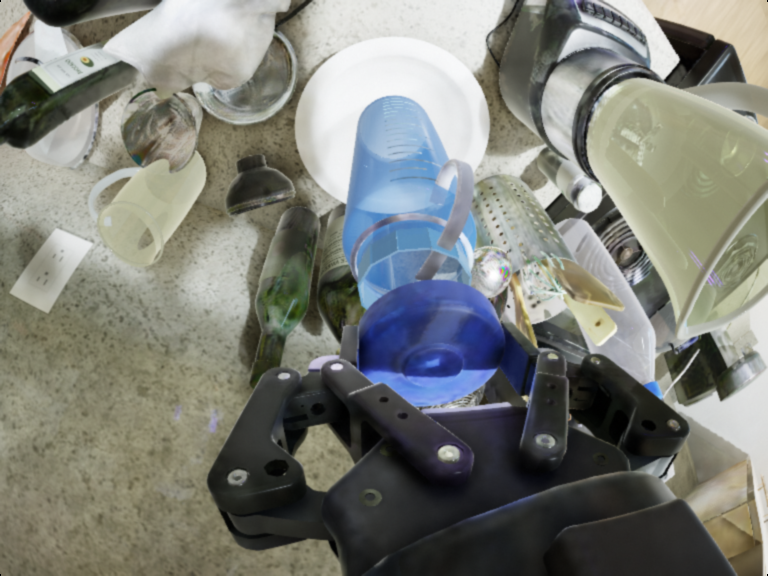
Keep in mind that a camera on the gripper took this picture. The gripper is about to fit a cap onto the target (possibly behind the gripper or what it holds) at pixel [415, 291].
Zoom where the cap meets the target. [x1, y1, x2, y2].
[250, 180, 500, 430]
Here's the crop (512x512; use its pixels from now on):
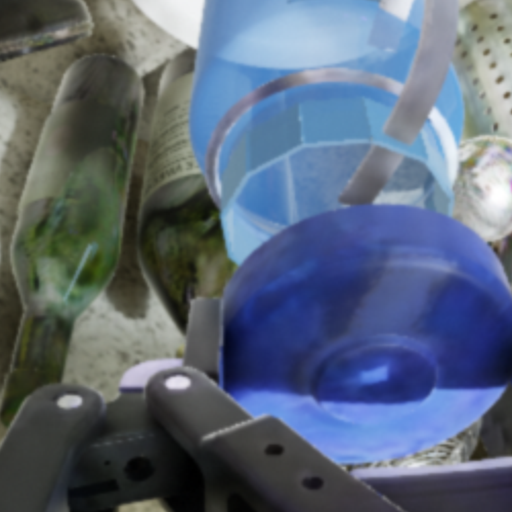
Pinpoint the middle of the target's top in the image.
[338, 228]
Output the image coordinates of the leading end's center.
[366, 320]
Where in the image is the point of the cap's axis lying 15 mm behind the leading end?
[375, 362]
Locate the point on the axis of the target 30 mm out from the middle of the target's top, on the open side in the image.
[349, 316]
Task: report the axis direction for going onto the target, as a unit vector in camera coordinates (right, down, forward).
[-0.03, -0.74, 0.68]
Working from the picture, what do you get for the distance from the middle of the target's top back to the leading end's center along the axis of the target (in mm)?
32.5 mm
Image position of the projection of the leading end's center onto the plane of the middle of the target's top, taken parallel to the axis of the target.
[352, 224]
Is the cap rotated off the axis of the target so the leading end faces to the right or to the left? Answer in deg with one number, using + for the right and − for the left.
-3
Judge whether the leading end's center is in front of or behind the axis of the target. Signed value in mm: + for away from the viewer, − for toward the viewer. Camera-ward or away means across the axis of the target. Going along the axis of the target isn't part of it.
-1.0
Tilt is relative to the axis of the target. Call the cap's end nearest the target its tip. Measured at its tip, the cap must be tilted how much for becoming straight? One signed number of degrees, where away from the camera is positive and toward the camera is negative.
-14°
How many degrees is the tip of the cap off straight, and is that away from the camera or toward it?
14°, away from the camera
